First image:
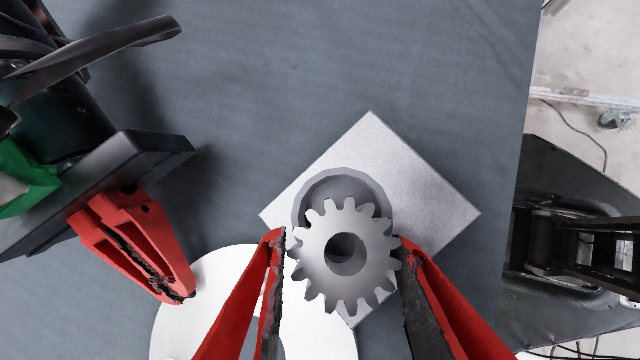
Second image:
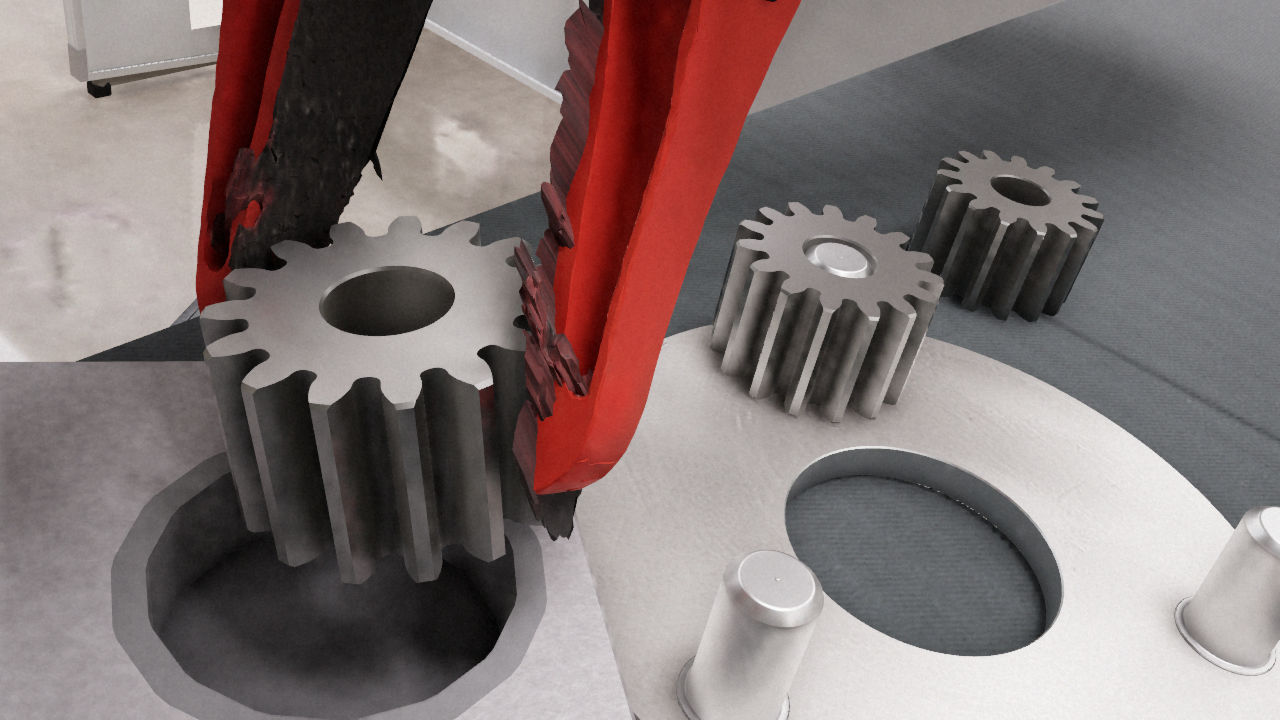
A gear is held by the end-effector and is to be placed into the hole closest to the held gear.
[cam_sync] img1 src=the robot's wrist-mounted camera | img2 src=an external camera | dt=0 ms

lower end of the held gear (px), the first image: [339, 246]
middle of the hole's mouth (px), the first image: [340, 217]
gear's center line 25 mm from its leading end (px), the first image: [345, 253]
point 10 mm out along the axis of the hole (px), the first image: [338, 217]
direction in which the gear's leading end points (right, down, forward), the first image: [-0.01, 0.18, 0.98]
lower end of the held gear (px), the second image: [409, 468]
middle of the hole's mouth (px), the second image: [338, 568]
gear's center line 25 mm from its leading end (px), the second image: [387, 303]
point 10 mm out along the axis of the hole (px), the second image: [341, 510]
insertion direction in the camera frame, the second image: [-0.19, 0.79, 0.58]
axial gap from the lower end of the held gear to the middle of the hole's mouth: 7 mm
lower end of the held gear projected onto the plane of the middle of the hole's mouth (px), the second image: [405, 509]
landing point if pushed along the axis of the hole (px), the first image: [340, 244]
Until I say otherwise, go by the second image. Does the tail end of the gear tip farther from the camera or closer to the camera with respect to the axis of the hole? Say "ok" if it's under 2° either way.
farther
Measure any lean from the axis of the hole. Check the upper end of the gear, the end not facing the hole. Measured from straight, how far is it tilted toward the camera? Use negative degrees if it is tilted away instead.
-3°
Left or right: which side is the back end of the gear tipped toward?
Left
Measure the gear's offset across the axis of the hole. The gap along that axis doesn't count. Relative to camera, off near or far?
Far
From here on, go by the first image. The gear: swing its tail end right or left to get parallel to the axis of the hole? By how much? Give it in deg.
left, 10°
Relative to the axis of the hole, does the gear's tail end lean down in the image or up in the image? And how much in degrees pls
up, 3°
